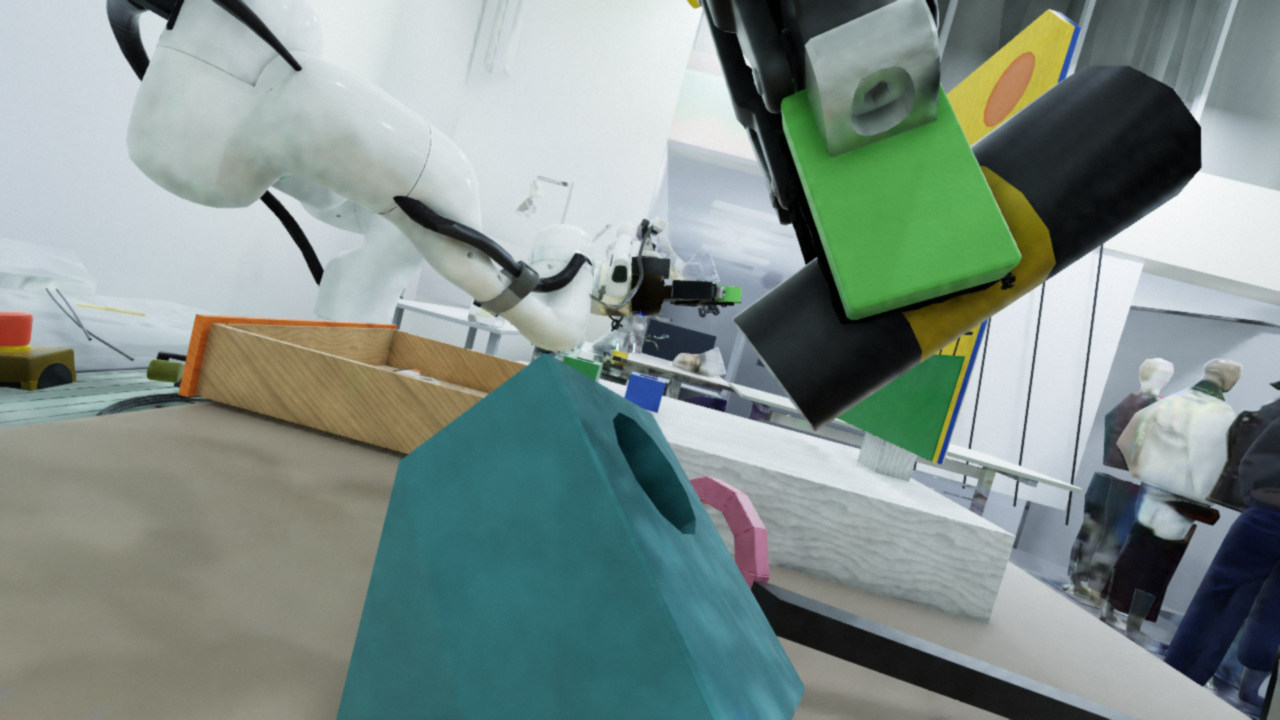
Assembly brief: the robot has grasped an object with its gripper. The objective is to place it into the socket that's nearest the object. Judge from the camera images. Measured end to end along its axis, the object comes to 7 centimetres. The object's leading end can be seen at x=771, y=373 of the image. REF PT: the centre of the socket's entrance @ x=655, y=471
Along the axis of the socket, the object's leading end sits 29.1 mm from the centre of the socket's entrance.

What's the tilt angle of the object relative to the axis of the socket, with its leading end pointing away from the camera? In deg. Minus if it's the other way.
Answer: 0
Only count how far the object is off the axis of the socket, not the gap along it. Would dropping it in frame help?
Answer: Yes
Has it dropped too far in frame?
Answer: No
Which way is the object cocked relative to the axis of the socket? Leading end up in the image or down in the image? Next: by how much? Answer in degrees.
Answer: Down, 1°
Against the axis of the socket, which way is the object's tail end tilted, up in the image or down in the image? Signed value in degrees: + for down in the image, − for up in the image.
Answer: -1
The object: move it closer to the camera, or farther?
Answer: Closer
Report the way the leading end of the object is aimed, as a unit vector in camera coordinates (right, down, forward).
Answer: [-0.80, 0.58, 0.17]
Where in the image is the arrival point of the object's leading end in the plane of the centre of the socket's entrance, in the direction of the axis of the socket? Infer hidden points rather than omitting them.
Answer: x=650, y=454
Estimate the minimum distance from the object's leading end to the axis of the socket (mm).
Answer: 4.7 mm
